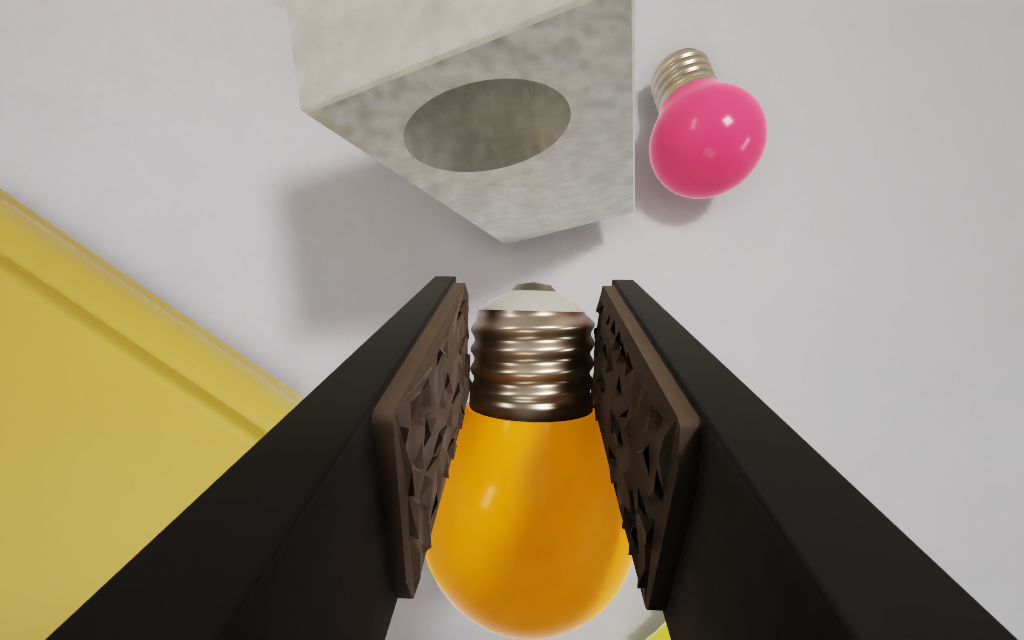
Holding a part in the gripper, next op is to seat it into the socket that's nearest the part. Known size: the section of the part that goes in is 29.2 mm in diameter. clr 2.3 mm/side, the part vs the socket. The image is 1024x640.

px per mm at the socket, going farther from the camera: 2.5
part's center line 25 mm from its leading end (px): [530, 405]
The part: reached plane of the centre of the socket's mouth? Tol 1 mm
no
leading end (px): [533, 282]
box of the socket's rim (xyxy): [403, 78, 570, 172]
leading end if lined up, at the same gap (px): [514, 284]
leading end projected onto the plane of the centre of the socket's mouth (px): [507, 134]
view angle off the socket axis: 62 degrees
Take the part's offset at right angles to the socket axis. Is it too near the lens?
No
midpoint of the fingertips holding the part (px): [531, 342]
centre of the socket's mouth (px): [488, 134]
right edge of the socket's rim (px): [570, 117]
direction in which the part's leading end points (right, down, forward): [0.02, -1.00, -0.02]
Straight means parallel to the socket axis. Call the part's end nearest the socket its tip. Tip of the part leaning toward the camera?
Yes
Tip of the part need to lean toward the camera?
No
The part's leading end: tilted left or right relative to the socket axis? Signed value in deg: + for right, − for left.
+12
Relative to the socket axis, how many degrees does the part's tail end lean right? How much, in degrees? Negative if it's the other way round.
-12
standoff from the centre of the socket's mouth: 31.3 mm
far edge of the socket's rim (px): [496, 169]
